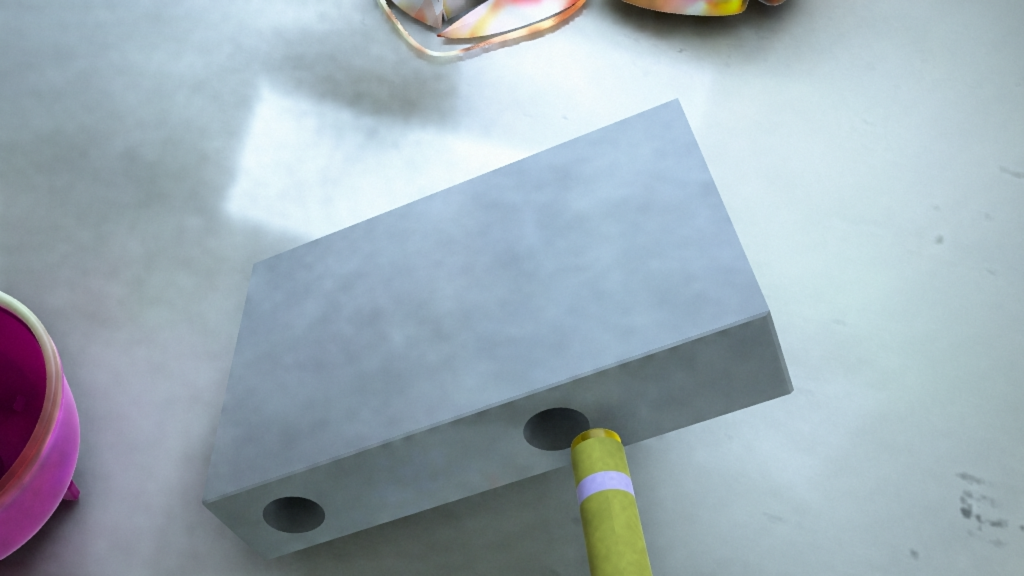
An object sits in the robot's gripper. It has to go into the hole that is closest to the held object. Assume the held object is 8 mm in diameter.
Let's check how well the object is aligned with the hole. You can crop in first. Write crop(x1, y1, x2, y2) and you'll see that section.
crop(450, 306, 720, 576)
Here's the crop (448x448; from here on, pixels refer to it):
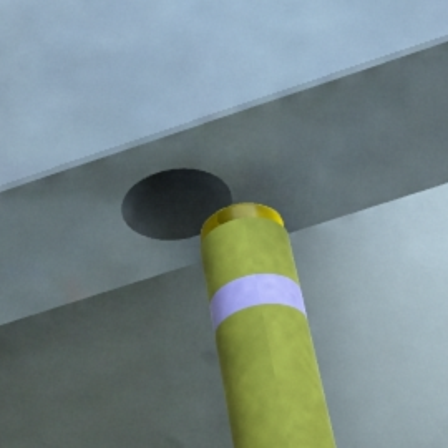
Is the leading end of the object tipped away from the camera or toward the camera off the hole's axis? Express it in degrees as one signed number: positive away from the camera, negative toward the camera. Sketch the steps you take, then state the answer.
If it were straight, the object would be seen about 51° from end-on
It's seen about 53° from end-on
Its back end leans 53 - 51 = 2° away from the camera, so its leading end points toward the camera
So: -2
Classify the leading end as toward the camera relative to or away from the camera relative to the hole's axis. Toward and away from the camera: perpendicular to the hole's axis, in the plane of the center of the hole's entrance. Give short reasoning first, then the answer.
Leading end at (240, 226), hole at (176, 205)
Gap along the axis ≈ 5.2 mm
Pushed straight in, it lands at (232, 182)
Its miss has a component of 13.2 px toward the camera
Scale that way ≈ 6.98 px/mm
Offset = 13.2 / 6.98 = 1.9 mm
So: Toward
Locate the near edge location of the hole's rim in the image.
(169, 168)
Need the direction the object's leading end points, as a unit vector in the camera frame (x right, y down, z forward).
[-0.09, -0.67, 0.73]
